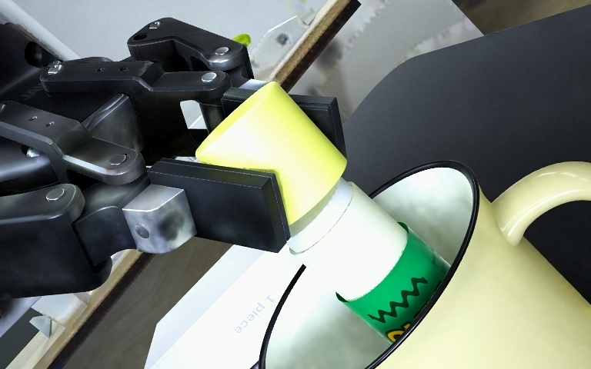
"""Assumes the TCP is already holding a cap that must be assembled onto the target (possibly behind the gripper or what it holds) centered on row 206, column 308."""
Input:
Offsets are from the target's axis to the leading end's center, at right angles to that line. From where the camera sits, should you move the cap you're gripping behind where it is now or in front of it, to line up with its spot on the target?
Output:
Behind
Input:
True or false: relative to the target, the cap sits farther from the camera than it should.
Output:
False
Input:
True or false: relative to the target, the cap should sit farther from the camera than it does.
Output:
True
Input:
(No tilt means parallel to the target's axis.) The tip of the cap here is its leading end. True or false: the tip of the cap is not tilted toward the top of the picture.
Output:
True
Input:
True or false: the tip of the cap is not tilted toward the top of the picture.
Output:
True
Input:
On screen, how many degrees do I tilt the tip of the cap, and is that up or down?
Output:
6°, up
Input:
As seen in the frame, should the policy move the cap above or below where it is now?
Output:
Below
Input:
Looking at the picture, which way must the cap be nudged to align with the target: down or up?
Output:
Down
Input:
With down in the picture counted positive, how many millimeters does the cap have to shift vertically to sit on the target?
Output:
1.9 mm
